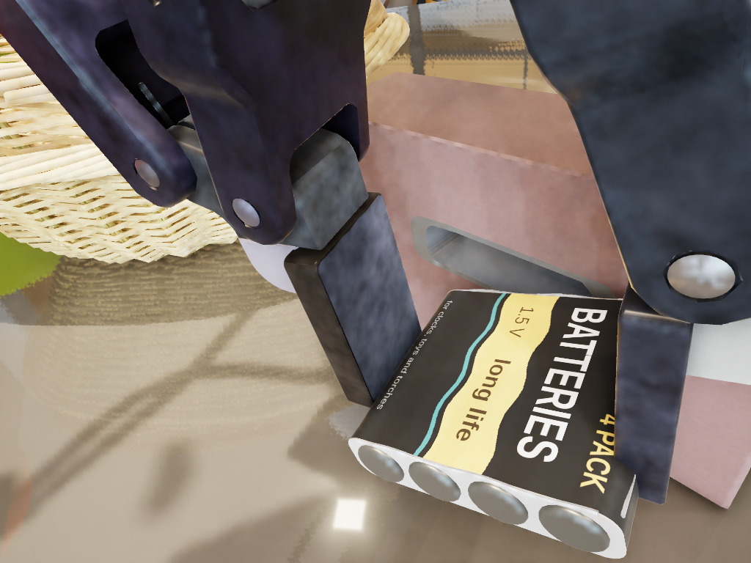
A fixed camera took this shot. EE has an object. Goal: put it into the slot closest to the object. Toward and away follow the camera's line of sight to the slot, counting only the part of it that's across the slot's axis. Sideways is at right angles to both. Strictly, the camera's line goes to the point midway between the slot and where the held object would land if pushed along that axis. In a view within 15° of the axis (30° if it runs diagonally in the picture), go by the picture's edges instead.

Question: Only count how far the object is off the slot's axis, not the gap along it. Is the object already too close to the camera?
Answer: Yes

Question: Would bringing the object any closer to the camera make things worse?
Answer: Yes

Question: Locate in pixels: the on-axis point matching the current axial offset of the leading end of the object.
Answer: [479, 285]

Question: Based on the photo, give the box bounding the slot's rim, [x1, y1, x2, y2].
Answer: [424, 220, 593, 330]

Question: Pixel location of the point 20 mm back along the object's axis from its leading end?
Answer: [513, 383]

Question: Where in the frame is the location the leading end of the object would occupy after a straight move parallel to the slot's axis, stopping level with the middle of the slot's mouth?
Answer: [565, 293]

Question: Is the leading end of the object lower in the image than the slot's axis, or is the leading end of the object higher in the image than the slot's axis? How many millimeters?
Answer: 13.6 mm lower

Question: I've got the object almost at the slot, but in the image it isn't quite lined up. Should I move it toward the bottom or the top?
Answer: top

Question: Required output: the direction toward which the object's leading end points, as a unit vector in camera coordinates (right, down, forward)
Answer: [0.51, -0.61, 0.61]

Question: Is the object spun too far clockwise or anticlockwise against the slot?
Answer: anticlockwise

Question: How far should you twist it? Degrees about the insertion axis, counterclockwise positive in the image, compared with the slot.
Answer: -12.5

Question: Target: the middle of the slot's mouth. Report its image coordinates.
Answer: [498, 270]

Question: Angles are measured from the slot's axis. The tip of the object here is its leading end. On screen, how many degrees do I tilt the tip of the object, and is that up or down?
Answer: 14.1°, down

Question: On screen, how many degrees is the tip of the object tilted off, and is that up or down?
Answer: 14.1°, up

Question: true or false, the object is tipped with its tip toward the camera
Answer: false

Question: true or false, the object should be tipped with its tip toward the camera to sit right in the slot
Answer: true

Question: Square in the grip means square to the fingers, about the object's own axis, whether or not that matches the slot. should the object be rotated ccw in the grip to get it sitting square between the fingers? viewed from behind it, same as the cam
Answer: no

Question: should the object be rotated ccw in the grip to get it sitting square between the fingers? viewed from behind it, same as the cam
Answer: no

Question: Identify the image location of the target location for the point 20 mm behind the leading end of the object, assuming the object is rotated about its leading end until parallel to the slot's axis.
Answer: [486, 369]

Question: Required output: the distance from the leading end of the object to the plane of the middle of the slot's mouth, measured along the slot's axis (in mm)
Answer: 7.2

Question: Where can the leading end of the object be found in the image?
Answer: [546, 311]
